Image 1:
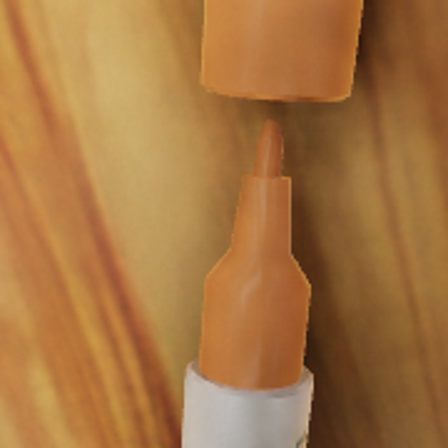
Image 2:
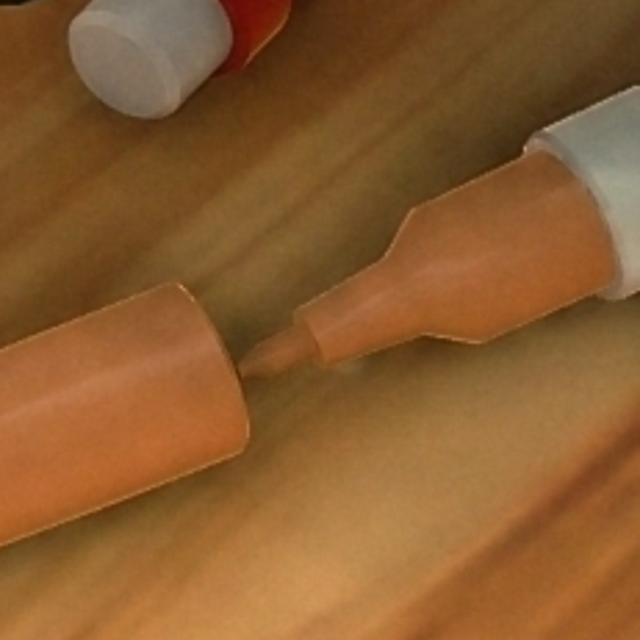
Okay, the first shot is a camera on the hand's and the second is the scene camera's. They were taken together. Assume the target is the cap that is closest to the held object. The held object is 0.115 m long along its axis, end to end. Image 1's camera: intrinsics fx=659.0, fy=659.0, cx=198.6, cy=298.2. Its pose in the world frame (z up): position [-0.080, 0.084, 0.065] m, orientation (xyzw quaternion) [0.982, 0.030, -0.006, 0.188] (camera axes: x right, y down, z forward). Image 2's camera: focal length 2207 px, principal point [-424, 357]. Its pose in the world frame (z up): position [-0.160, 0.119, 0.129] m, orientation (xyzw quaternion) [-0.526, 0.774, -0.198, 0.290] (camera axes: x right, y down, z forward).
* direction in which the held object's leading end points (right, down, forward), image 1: [0.06, -0.96, -0.27]
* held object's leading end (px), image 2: [240, 371]
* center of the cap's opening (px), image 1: [274, 94]
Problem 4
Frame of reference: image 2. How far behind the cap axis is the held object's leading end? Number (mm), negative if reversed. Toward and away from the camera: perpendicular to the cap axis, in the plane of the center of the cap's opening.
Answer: +1.9
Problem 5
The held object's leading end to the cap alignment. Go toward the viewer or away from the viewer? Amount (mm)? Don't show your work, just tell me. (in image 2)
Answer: toward, 1.9 mm
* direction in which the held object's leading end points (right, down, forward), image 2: [-0.90, 0.43, 0.08]
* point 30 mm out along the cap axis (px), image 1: [246, 399]
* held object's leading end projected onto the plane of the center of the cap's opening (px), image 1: [274, 92]
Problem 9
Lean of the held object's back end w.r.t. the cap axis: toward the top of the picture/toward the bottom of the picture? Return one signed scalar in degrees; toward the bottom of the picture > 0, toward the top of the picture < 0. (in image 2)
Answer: -3
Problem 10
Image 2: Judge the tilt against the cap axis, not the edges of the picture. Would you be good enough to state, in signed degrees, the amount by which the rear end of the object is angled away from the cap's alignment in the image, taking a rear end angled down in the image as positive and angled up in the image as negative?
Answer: -3°
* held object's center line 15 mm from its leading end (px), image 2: [446, 276]
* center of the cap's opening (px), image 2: [207, 366]
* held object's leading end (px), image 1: [271, 120]
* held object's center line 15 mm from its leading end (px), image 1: [257, 281]
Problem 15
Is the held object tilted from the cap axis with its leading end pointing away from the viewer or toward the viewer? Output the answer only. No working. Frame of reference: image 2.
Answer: away
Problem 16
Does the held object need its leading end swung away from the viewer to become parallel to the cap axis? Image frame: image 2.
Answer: no
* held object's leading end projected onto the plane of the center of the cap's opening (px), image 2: [207, 384]
